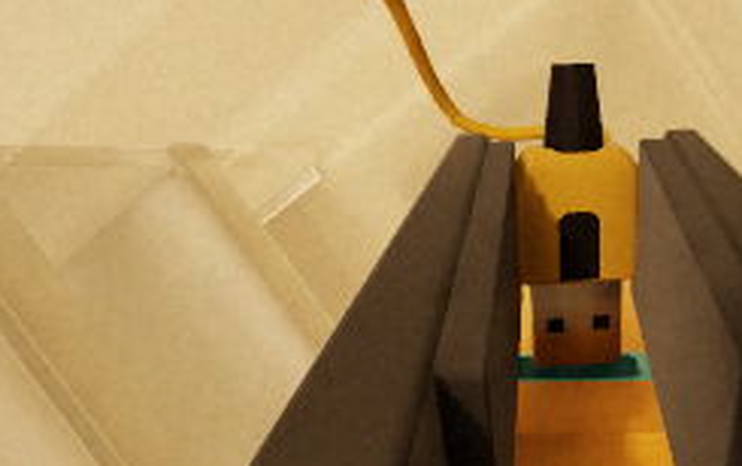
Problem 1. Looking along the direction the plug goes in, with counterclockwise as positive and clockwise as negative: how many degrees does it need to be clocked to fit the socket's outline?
-6.9°
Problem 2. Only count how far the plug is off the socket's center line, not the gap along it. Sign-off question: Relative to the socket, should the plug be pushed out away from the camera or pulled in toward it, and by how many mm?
Out away from the camera, 3.4 mm
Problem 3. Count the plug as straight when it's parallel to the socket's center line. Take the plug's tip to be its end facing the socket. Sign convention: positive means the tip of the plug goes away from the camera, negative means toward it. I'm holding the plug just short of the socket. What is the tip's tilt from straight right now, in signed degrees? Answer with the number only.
9.5
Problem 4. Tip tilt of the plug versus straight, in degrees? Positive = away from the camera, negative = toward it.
+9.5°
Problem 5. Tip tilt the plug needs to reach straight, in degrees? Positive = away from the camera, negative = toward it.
-9.5°
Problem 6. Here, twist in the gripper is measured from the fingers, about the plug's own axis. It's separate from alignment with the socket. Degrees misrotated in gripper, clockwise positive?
-6.2°
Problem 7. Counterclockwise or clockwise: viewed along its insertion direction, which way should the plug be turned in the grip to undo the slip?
It should be turned clockwise in the grip.
